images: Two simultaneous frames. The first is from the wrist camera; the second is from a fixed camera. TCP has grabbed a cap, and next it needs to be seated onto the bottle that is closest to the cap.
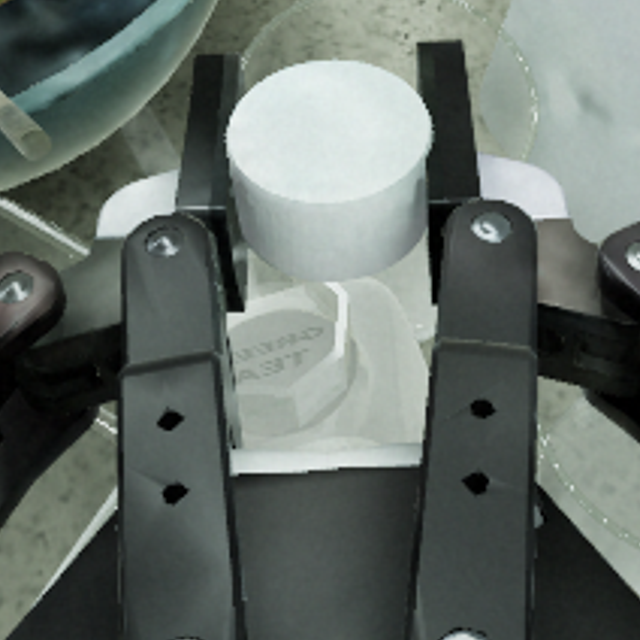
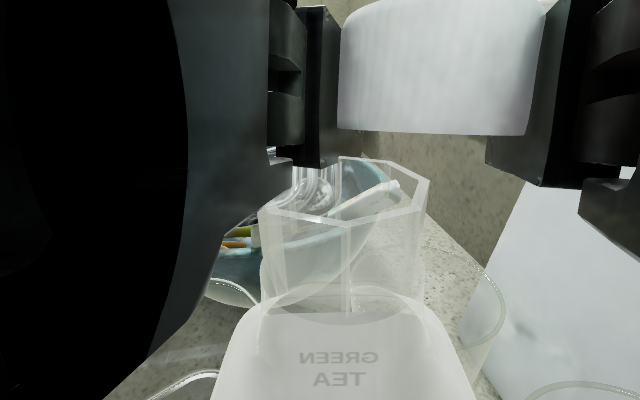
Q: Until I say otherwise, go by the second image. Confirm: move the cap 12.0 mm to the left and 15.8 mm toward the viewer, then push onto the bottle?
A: Not yet. Tilt the cap's top 12° toward the viewer, pivoting on its bottom. Then make that move, and slide it straight on.

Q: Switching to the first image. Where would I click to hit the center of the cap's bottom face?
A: x=334, y=204

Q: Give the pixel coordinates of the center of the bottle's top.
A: x=268, y=319

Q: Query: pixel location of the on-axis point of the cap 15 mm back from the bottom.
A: x=329, y=135

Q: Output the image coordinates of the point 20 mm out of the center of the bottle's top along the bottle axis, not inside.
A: x=254, y=256

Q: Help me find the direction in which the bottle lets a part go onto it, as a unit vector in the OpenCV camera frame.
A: [0.05, 0.56, 0.82]

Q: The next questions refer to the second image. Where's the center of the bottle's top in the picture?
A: x=341, y=182

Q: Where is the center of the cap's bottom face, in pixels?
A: x=422, y=130

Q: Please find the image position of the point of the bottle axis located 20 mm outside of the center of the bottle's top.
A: x=341, y=21

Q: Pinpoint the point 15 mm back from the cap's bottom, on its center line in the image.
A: x=433, y=36

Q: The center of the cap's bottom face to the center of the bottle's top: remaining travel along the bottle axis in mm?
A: 4.0 mm

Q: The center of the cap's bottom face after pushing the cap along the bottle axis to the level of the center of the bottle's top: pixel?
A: x=420, y=152

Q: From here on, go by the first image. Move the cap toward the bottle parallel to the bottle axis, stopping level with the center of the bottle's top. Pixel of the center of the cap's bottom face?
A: x=335, y=217

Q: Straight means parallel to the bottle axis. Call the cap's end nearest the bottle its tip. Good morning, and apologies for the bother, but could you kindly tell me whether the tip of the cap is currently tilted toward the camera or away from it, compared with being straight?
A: Toward
